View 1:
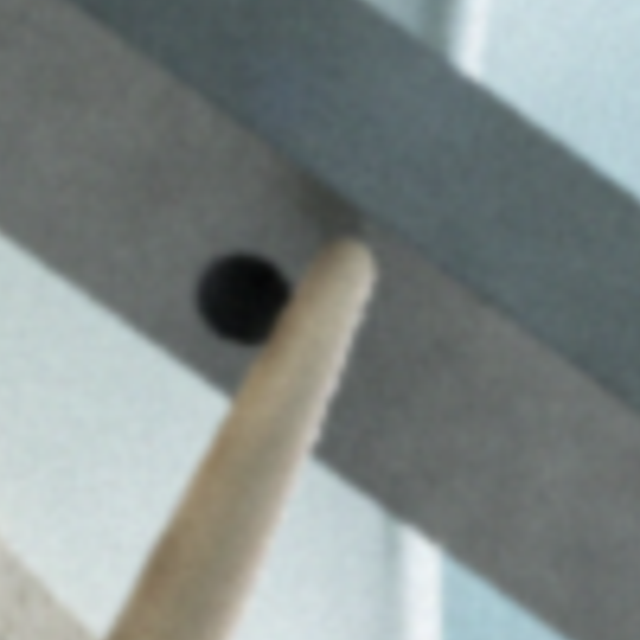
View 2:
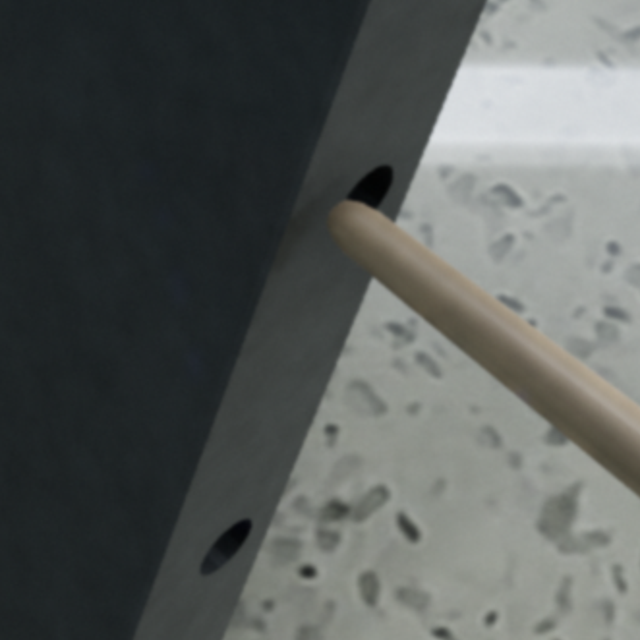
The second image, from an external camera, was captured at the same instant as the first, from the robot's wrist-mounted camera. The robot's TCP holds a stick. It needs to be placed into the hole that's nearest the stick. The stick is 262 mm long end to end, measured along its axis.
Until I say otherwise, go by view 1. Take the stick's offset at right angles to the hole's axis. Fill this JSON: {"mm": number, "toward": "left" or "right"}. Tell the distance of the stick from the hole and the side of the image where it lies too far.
{"mm": 7.3, "toward": "right"}
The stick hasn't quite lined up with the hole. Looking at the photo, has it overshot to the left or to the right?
It has overshot to the right.
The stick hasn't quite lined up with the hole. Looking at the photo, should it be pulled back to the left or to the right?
It should be pulled back to the left.
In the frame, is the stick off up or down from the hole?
up
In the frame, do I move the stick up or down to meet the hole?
down
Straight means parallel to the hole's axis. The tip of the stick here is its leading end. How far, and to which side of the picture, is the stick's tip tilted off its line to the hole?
8° to the left
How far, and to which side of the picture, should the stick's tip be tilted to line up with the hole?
8° to the right
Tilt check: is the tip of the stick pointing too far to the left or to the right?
left
